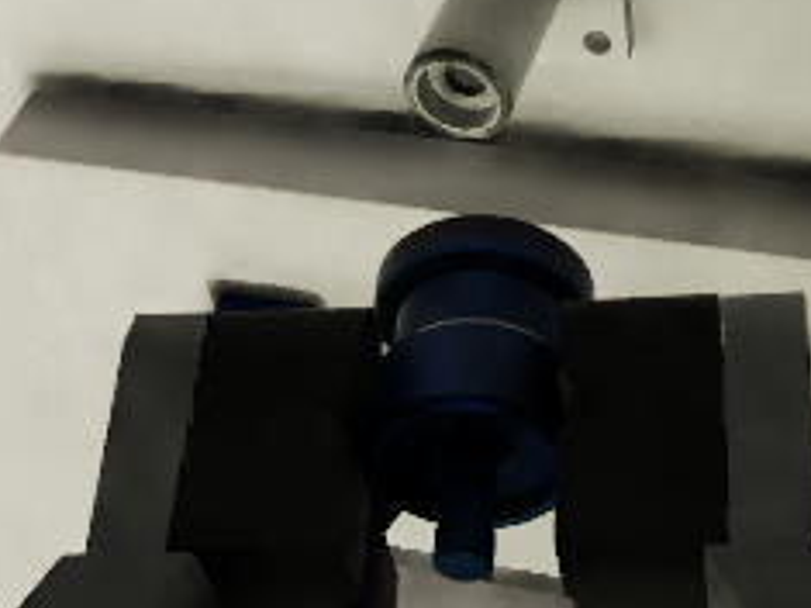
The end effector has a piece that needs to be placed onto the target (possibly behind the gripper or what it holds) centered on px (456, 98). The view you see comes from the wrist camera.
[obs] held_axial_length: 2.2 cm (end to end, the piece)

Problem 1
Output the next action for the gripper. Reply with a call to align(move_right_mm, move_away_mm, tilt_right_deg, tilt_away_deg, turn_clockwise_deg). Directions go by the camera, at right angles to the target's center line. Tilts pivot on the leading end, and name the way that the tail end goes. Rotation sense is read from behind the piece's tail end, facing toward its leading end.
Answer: align(-7.2, 3.9, -13, 4, 0)
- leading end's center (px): (486, 286)
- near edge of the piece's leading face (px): (518, 213)
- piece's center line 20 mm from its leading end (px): (465, 540)
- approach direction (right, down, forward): [0.30, -0.65, 0.70]
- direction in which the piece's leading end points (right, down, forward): [0.07, -0.67, 0.74]
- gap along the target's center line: 18.5 mm
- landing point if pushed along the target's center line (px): (561, 103)
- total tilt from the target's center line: 14 degrees
